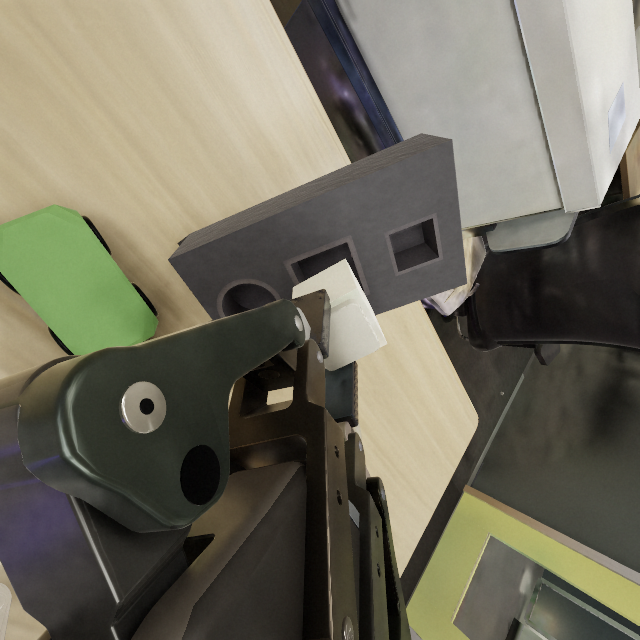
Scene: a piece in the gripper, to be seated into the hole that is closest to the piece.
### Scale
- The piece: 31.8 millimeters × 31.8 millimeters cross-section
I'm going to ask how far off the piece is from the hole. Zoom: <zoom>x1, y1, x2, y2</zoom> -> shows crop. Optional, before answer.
<zoom>240, 200, 440, 400</zoom>
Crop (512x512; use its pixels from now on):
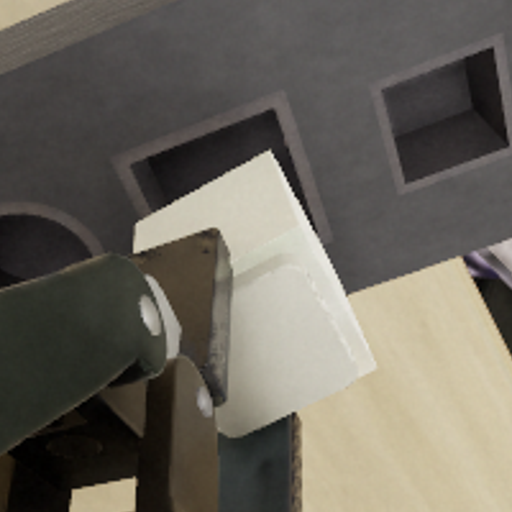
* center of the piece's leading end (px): (237, 247)
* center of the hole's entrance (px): (227, 201)
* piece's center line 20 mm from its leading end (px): (246, 292)
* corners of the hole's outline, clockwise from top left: (128, 164), (274, 107), (318, 235), (186, 282)
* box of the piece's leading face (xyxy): [134, 149, 335, 334]
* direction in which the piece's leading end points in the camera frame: [-0.05, -0.49, 0.87]
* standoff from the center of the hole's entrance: 28.7 mm
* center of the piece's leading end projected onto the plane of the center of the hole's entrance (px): (225, 187)

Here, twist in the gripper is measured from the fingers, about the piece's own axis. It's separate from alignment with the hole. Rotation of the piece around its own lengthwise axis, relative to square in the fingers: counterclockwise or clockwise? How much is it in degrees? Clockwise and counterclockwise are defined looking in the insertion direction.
7 degrees counterclockwise

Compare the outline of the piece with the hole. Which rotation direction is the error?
Counterclockwise

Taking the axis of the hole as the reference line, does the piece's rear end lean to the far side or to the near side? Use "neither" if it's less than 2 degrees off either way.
near side

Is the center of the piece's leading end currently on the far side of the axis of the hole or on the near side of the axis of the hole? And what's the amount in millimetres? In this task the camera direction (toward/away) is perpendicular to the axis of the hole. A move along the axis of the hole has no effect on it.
3.7 mm to the near side
